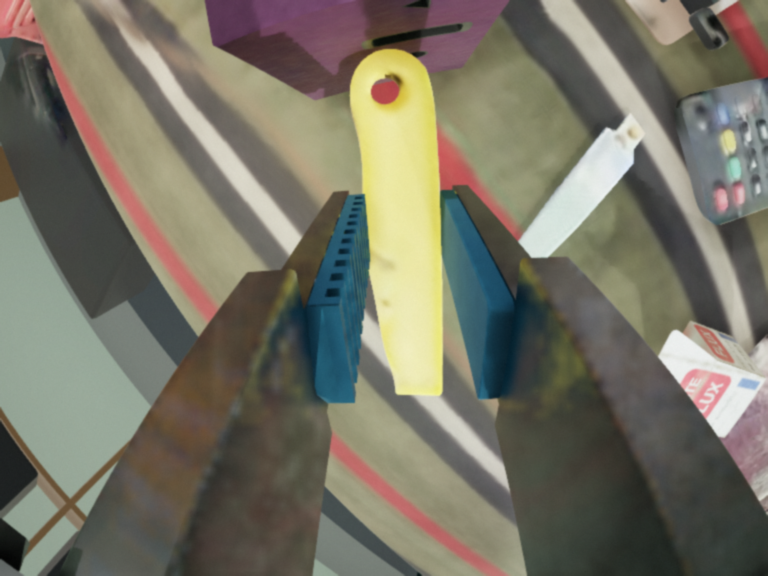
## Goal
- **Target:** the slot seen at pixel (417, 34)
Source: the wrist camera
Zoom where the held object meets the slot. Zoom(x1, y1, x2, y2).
zoom(200, 0, 560, 360)
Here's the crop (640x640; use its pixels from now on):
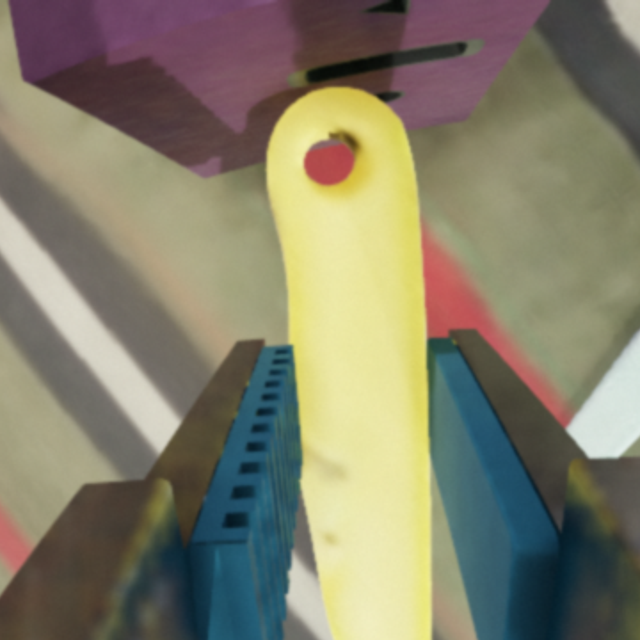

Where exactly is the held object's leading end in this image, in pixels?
(332, 88)

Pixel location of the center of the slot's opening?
(386, 61)

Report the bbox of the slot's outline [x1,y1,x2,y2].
[302, 41, 469, 84]

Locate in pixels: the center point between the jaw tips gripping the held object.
(359, 396)

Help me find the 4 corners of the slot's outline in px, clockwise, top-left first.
(302, 71), (469, 41), (463, 55), (306, 84)

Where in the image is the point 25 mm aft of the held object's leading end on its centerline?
(351, 274)

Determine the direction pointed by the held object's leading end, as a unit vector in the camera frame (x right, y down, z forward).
[-0.10, -0.94, -0.33]

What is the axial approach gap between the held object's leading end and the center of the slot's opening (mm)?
1.4 mm

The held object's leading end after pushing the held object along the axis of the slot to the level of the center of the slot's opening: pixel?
(330, 78)

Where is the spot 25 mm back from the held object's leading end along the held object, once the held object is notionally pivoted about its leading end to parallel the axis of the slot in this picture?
(376, 271)

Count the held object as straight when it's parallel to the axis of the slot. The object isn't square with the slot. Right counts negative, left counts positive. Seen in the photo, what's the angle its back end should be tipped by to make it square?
-8°

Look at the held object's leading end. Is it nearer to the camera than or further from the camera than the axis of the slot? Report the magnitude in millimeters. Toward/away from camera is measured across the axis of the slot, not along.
further, 2.3 mm

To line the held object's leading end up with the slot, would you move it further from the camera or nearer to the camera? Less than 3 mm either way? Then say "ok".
ok

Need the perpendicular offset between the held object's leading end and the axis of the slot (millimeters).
7.7 mm
